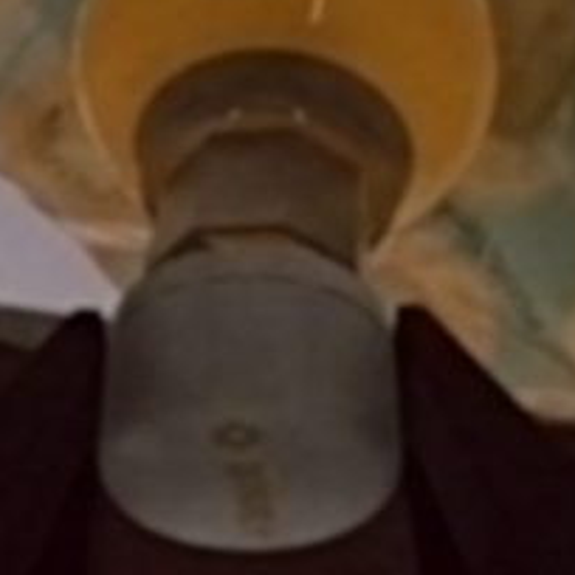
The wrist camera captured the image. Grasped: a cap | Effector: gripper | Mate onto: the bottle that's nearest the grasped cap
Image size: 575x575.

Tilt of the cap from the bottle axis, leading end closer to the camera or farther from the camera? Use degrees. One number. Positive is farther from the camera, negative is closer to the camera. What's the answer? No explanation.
-1
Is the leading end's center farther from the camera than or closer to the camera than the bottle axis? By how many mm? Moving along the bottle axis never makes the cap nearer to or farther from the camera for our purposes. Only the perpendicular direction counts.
2 mm farther
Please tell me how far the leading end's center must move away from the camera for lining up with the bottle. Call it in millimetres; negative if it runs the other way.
-2
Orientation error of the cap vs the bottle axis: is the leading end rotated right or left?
left
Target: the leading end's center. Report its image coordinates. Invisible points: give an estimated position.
[251, 339]
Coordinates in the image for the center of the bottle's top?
[255, 300]
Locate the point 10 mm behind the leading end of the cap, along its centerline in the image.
[250, 412]
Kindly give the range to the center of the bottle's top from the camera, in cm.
12.4 cm
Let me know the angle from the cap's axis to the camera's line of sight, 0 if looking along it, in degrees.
52
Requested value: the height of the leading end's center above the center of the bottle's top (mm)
4
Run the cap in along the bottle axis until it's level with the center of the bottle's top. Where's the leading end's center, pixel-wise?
[254, 309]
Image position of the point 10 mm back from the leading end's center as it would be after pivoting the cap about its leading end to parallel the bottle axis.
[241, 411]
